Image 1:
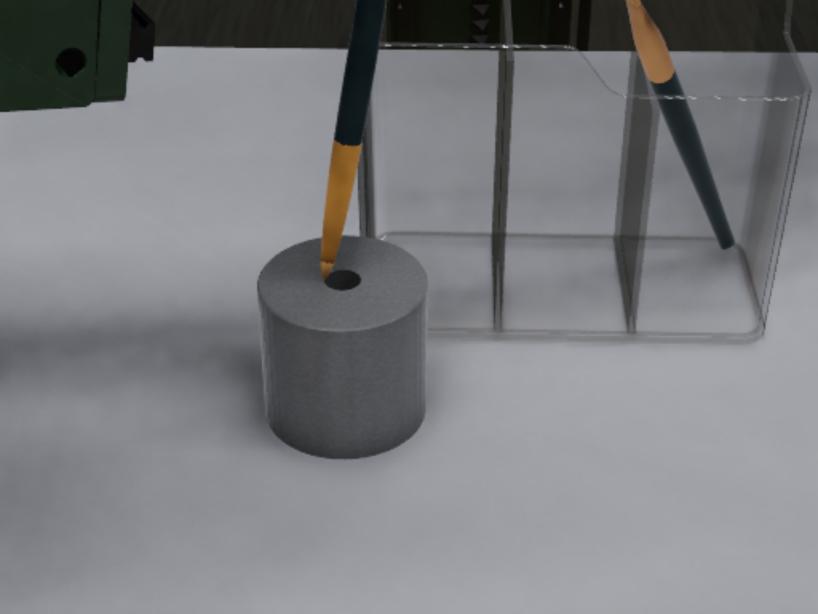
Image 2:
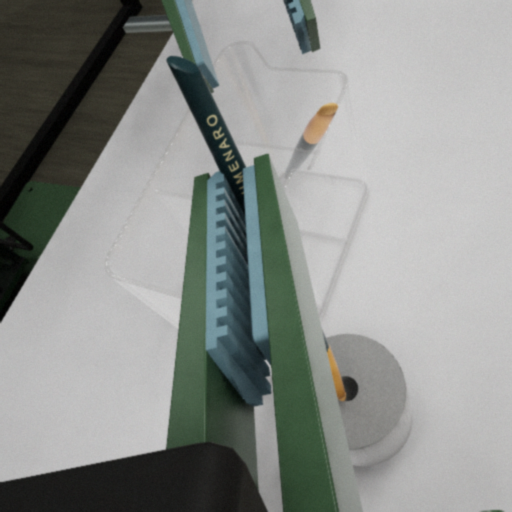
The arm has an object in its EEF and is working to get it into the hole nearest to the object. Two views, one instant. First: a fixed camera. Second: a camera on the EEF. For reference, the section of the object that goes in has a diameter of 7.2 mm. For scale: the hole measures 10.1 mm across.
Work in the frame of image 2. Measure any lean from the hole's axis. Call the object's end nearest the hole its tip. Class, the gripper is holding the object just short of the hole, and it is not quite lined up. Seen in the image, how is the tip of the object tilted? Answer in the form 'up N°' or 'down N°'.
down 11°
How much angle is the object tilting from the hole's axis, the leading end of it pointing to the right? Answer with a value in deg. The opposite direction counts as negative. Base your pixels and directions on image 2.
+1
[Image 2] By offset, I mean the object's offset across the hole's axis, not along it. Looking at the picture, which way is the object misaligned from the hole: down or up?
Down
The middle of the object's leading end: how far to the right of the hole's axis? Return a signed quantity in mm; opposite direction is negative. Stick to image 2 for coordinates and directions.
-1
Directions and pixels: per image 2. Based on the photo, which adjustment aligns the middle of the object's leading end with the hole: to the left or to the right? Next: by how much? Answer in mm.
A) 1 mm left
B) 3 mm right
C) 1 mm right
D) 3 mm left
C
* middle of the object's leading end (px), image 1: (324, 280)
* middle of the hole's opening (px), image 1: (342, 280)
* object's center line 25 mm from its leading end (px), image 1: (338, 199)
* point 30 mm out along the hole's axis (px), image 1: (340, 185)
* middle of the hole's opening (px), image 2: (345, 388)
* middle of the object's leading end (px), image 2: (343, 401)
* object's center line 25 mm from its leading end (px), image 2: (329, 371)
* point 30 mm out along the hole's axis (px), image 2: (331, 366)
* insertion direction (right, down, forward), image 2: [0.31, 0.47, 0.83]
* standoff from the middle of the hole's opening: 0 mm
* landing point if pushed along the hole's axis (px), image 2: (343, 401)
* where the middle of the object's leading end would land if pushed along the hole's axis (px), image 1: (324, 281)
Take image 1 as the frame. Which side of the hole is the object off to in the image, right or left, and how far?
Left, 5 mm
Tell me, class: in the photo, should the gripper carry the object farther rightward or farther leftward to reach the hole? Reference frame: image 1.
It should carry it farther rightward.
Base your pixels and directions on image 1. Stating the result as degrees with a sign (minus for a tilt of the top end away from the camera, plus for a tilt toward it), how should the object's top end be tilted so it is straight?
+5°
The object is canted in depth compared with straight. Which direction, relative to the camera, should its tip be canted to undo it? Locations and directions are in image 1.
Away from the camera
